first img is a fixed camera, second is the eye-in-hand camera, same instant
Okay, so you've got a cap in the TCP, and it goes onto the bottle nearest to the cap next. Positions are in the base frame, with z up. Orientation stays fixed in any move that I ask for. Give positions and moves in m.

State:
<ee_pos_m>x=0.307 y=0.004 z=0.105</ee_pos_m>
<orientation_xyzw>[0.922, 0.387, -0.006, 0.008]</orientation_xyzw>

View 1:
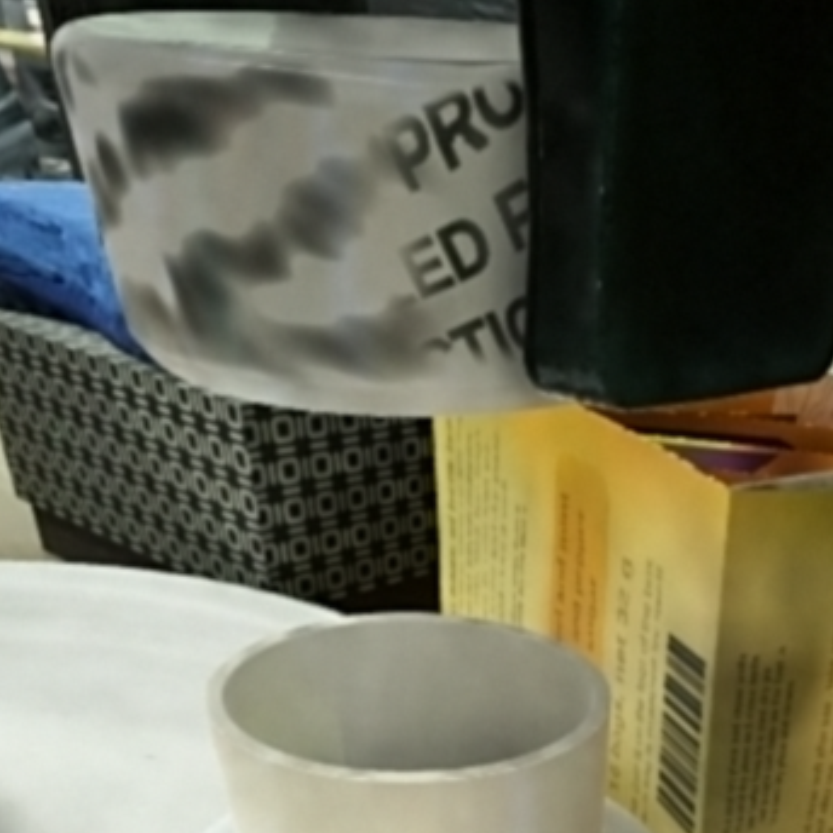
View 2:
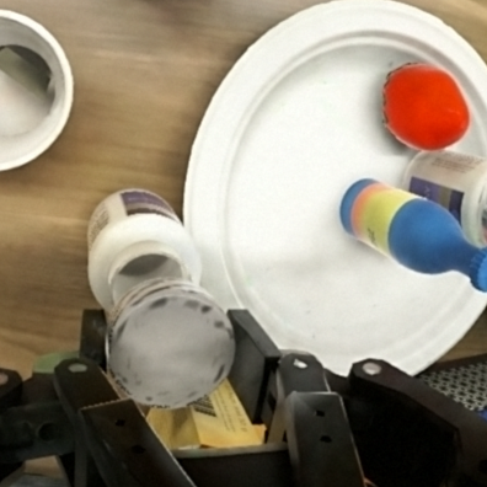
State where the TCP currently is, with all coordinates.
x=0.307 y=0.004 z=0.105
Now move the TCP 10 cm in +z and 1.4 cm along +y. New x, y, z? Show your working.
Now at x=0.307 y=0.004 z=0.105
Move by x=0.000 y=0.014 z=0.100
x: 0.307 + 0.000 = 0.307
y: 0.004 + 0.014 = 0.018
z: 0.105 + 0.100 = 0.205
Answer: x=0.307 y=0.018 z=0.205
